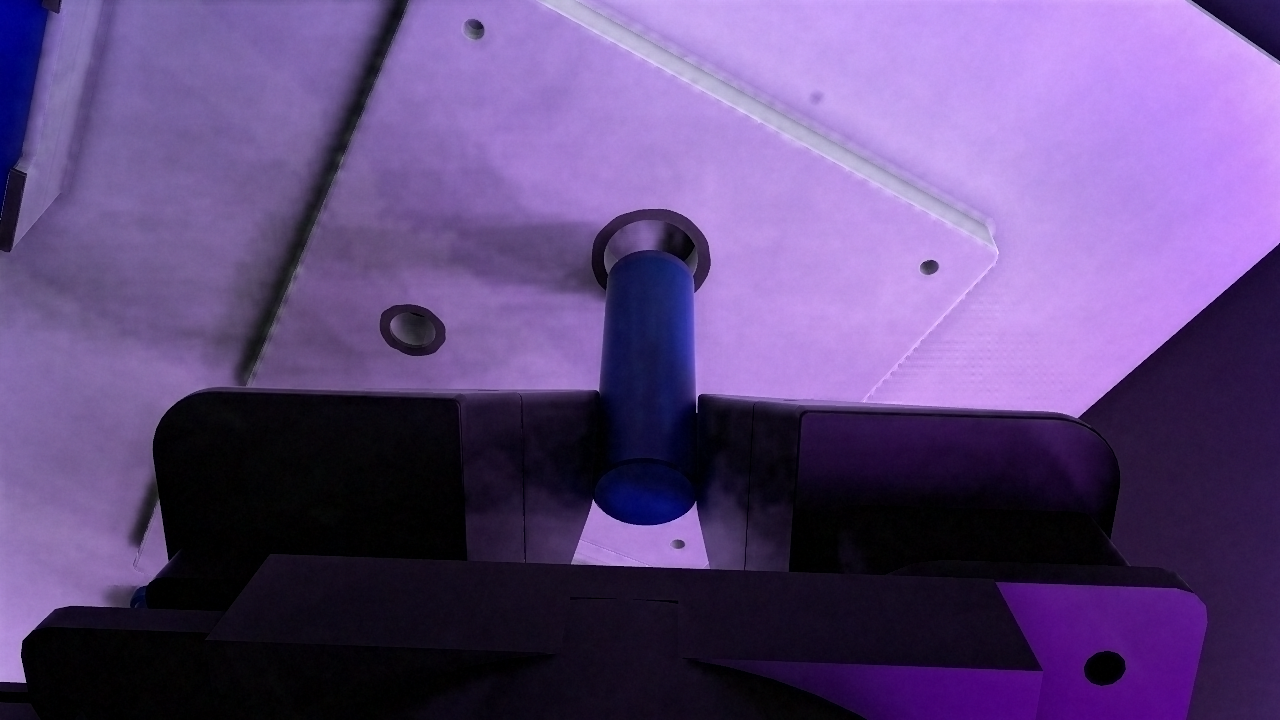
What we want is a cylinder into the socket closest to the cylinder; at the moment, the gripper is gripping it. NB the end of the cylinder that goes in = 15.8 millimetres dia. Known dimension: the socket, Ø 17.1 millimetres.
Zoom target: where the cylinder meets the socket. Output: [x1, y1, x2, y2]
[410, 130, 830, 550]
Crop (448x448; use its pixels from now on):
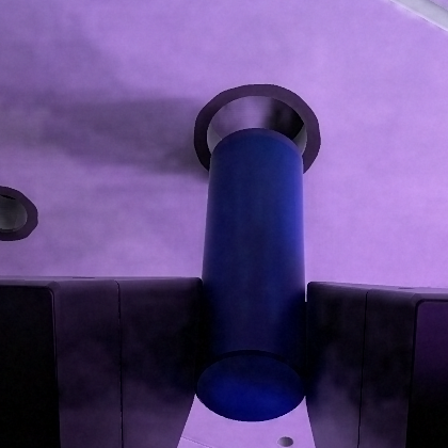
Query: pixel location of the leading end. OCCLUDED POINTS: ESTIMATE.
(256, 162)
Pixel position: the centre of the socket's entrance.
(256, 138)
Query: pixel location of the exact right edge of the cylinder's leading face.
(302, 163)
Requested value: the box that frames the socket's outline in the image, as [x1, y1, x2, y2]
[206, 95, 306, 178]
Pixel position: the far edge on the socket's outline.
(256, 178)
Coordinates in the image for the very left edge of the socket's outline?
(206, 137)
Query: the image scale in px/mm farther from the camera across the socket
4.8
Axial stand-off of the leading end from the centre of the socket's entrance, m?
0.0032 m
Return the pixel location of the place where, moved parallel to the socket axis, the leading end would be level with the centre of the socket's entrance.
(256, 151)
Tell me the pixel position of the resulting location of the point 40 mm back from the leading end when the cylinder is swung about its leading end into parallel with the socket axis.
(253, 327)
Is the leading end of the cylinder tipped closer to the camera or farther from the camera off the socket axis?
Closer
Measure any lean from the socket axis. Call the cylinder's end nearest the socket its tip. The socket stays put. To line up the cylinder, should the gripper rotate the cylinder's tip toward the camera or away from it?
Rotate the tip 4° away from the camera.
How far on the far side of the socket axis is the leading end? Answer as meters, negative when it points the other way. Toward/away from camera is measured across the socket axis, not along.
0.0028
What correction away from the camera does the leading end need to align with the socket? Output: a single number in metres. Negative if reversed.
-0.0028
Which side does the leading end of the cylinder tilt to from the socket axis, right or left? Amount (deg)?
0 degrees
